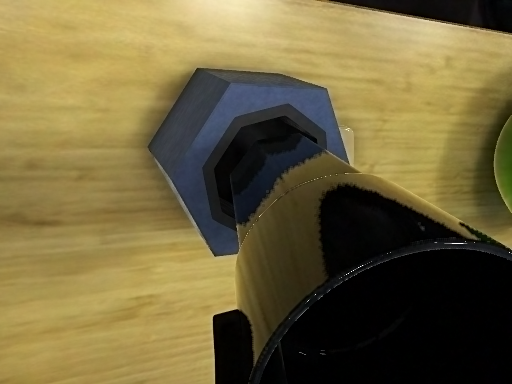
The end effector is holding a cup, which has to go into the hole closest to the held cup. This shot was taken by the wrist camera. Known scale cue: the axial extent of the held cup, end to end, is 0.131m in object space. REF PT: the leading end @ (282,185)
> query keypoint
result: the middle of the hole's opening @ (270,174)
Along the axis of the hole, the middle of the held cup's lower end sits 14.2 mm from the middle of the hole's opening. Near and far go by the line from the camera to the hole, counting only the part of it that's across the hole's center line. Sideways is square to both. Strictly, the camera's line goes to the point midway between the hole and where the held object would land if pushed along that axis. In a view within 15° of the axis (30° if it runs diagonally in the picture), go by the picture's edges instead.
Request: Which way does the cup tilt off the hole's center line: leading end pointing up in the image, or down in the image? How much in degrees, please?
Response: up, 8°
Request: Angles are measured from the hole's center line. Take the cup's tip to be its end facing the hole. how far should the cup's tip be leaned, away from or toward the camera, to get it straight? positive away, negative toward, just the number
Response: -12°
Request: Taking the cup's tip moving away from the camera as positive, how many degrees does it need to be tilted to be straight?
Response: -12°
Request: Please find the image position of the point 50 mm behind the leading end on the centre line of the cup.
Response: (311,230)
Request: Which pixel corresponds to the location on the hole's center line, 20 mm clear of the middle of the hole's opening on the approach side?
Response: (288,188)
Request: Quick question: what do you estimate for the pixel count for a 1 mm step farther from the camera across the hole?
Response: 1.6
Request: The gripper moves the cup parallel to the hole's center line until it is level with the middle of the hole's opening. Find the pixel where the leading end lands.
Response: (270,175)
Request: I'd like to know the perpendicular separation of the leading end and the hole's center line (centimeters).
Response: 0.05 cm
